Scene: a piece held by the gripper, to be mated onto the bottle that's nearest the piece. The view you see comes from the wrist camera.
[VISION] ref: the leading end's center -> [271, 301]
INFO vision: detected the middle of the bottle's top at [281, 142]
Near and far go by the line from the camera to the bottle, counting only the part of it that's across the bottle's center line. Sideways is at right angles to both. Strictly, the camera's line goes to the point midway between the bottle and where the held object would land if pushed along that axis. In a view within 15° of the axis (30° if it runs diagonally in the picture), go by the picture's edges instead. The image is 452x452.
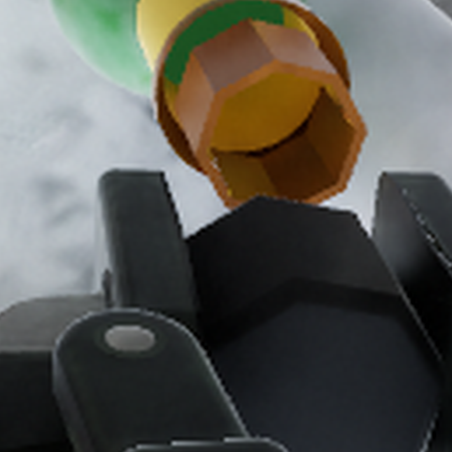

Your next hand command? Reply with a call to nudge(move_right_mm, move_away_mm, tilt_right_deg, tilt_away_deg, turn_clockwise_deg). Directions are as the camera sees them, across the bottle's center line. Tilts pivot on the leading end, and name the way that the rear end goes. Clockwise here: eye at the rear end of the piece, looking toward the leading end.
nudge(9.4, -1.4, 1, -1, 0)
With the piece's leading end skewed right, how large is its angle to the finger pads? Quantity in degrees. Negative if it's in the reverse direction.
-0.5
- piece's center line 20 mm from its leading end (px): [310, 401]
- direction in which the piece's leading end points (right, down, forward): [-0.06, -0.41, 0.91]
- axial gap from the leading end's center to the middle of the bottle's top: 32.2 mm
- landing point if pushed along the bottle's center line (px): [219, 185]
